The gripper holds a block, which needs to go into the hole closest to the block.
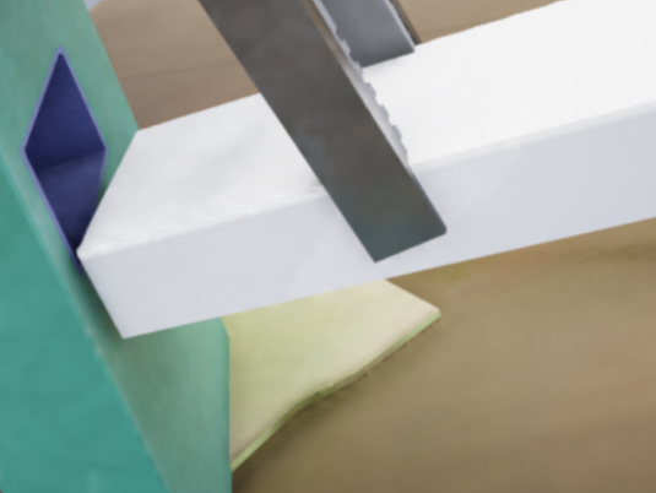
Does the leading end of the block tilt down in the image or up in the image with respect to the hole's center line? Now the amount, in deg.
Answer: up, 2 degrees
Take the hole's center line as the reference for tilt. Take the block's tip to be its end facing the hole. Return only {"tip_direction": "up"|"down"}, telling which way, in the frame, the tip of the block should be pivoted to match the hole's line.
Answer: {"tip_direction": "down"}
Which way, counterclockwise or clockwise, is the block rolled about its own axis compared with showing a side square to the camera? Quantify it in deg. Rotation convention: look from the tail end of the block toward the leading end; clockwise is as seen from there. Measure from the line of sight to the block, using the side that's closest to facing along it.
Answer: counterclockwise, 27 degrees
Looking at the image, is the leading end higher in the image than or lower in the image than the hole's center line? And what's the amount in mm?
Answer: lower, 17 mm
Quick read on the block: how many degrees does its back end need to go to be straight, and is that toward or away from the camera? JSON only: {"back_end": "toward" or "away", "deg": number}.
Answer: {"back_end": "away", "deg": 10}
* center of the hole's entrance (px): [69, 150]
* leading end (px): [126, 227]
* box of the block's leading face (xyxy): [72, 128, 170, 339]
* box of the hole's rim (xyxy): [23, 49, 105, 266]
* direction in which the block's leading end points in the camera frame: [-0.90, 0.24, 0.36]
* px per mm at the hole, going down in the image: 5.4
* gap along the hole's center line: 6 mm
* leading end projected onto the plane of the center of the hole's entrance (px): [98, 236]
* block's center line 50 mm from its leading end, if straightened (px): [387, 143]
